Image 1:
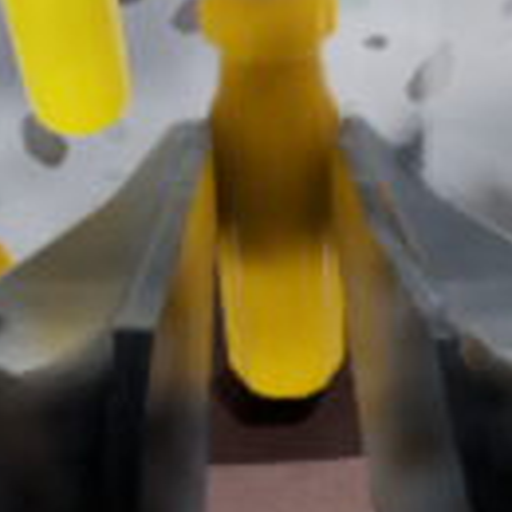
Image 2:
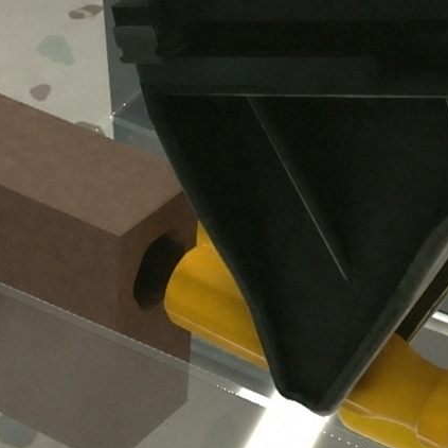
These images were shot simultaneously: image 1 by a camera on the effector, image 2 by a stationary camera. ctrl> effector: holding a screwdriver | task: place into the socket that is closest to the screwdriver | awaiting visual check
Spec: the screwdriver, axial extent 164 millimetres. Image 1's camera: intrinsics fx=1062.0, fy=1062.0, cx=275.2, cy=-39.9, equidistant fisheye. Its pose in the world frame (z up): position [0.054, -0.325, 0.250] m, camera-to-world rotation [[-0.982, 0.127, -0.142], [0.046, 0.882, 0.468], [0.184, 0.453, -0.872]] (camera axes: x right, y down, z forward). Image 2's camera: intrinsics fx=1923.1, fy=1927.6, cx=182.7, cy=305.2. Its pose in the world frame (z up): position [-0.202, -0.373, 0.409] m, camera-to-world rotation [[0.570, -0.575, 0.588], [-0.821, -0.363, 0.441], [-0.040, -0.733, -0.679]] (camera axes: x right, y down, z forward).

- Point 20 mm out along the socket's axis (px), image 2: (237, 304)

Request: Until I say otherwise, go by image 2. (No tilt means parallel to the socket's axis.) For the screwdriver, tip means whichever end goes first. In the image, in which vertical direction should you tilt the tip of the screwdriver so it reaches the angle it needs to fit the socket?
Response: Down

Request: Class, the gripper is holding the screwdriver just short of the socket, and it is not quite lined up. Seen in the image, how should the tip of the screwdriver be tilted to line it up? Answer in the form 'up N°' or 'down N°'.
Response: down 2°
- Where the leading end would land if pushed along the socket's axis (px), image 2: (152, 266)
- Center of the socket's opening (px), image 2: (159, 270)
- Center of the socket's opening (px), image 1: (271, 384)
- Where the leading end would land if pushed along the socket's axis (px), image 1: (288, 394)

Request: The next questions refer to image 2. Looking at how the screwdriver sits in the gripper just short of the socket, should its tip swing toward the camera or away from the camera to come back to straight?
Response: Its tip should swing 2° away from the camera.

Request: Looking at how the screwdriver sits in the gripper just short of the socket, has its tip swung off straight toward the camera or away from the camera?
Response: Its tip has swung 2° toward the camera.
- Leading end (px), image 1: (286, 363)

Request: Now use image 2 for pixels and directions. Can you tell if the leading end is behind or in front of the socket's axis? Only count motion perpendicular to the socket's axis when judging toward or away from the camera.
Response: In front
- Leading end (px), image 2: (184, 280)

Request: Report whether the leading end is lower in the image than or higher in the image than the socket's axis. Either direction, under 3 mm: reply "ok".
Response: ok
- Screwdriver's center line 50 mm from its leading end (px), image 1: (272, 101)
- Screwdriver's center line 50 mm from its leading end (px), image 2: (389, 380)
